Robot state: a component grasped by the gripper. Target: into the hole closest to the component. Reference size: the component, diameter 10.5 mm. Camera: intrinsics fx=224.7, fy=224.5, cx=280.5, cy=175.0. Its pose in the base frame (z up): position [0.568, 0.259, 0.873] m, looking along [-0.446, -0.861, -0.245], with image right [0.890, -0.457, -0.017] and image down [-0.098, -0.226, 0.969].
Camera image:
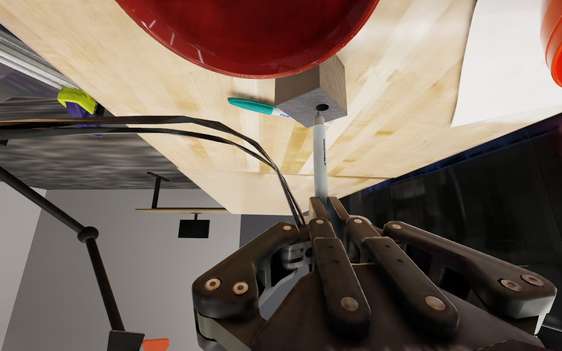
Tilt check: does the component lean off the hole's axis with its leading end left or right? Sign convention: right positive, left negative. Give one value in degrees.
0
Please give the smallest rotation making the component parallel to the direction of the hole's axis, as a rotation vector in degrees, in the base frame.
[-1, 0, 0]
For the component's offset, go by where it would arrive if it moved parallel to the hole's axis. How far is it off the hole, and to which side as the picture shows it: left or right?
3.2 mm to the left
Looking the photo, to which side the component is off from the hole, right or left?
Left
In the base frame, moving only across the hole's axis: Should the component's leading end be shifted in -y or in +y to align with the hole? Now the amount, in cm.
-y, 0.29 cm
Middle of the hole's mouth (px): (322, 107)
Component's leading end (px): (318, 110)
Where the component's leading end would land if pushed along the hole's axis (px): (318, 106)
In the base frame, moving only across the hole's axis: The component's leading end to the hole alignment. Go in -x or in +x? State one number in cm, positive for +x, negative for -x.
0.25
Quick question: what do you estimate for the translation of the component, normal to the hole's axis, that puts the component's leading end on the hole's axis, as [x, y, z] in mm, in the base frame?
[2.5, -2.9, 0.0]
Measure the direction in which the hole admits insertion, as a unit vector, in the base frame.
[0.00, 0.00, -1.00]
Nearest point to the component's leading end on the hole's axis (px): (322, 111)
